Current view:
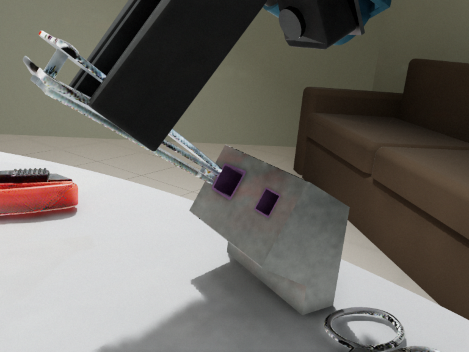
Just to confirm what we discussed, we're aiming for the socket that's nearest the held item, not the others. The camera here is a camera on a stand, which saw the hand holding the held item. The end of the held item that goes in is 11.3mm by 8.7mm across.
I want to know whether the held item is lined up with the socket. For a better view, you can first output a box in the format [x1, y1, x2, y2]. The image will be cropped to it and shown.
[130, 100, 290, 260]
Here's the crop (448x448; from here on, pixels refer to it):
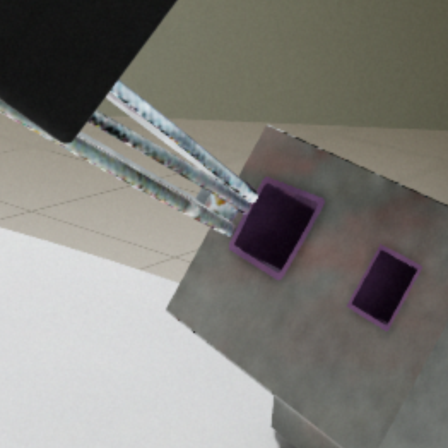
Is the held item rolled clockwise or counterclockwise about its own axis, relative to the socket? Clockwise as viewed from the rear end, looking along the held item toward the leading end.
Clockwise
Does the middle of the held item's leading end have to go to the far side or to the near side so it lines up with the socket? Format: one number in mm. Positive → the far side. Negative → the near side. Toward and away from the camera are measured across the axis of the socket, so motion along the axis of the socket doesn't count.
-5
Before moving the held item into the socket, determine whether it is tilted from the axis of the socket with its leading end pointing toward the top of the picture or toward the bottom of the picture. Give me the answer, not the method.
Down
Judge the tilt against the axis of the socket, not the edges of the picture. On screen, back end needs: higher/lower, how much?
Lower, 4°
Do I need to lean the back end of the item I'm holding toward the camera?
No.
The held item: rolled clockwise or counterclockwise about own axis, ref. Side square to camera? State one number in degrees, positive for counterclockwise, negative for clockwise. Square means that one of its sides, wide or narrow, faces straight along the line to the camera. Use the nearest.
-2
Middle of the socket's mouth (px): (274, 224)
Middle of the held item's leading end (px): (240, 211)
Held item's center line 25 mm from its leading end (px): (108, 124)
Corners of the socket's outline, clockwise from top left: (268, 177), (319, 203), (280, 274), (232, 244)
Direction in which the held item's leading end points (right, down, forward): [0.63, 0.43, 0.65]
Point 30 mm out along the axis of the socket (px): (97, 128)
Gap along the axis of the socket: 2 mm
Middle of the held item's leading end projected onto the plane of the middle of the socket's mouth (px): (253, 218)
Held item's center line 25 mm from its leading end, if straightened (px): (95, 133)
